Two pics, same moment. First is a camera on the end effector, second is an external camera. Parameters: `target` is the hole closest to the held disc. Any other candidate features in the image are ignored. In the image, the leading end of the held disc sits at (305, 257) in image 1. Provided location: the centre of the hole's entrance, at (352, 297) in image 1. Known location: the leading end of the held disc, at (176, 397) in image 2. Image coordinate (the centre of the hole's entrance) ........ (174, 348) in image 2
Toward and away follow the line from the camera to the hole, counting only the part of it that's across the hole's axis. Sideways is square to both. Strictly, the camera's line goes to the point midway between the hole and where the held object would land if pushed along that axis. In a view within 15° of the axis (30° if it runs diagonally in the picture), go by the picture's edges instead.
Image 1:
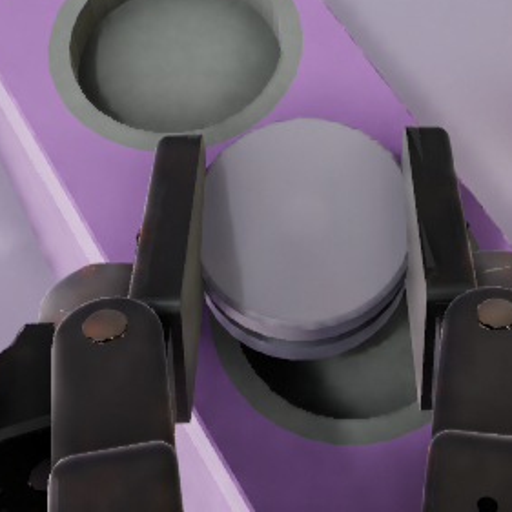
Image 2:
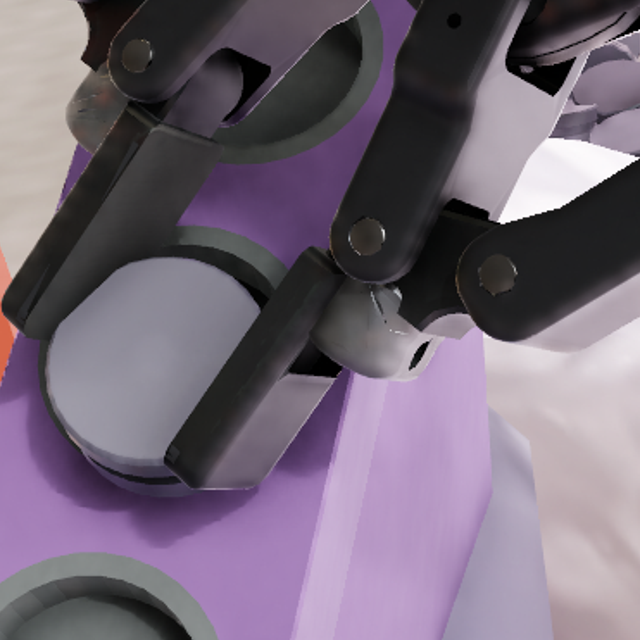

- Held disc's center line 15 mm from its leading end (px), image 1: (304, 217)
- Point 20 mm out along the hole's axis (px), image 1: (357, 247)
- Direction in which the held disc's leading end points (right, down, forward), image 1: [-0.07, 0.58, 0.81]
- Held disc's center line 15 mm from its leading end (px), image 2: (156, 358)
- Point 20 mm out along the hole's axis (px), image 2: (147, 291)
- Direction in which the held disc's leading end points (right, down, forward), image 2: [0.16, 0.47, 0.87]
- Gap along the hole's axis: 2.0 mm
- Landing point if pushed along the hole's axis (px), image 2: (178, 402)
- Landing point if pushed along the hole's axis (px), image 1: (305, 262)
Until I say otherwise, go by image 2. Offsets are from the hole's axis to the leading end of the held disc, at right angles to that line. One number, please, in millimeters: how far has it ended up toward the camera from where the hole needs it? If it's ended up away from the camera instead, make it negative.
+9.1 mm
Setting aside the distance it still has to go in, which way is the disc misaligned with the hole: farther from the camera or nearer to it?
Nearer
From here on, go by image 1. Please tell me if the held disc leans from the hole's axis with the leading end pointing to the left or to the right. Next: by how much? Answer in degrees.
Right, 1 degree
